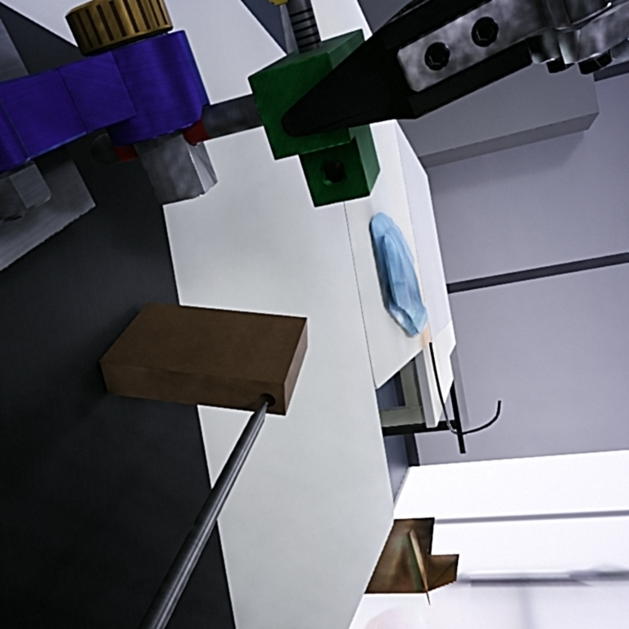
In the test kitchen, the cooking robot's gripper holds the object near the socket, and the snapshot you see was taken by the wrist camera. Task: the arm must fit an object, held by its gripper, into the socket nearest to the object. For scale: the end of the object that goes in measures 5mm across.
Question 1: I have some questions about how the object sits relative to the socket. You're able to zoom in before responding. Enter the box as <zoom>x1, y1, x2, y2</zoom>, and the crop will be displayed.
<zoom>210, 350, 340, 480</zoom>
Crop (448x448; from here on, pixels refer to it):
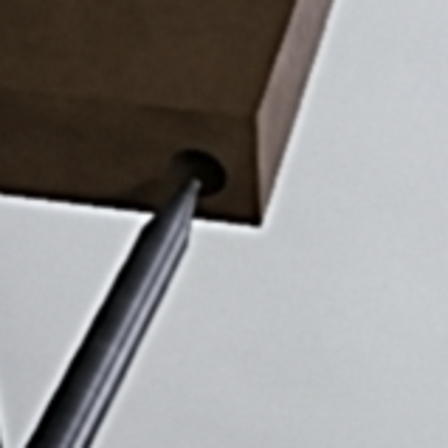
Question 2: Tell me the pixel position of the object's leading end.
(193, 181)
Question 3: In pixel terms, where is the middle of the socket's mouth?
(196, 173)
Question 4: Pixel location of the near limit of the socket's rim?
(204, 152)
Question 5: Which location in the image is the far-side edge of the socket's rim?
(188, 194)
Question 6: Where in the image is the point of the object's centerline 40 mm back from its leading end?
(69, 424)
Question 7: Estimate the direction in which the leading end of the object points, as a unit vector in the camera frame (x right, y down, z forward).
[0.18, -0.38, 0.91]
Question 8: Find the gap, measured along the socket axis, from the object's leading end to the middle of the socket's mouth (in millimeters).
4.9 mm
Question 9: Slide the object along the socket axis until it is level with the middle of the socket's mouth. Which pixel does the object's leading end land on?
(204, 151)
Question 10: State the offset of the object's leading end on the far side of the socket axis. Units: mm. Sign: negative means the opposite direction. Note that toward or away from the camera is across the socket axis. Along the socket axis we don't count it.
-3.5
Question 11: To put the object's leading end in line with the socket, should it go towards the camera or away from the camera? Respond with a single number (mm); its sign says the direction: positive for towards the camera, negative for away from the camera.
-3.5
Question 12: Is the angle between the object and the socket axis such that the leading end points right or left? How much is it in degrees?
Right, 4°
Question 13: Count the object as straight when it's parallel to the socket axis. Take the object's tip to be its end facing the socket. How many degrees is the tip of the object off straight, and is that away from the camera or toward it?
9°, away from the camera
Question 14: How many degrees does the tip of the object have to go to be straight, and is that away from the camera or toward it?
9°, toward the camera
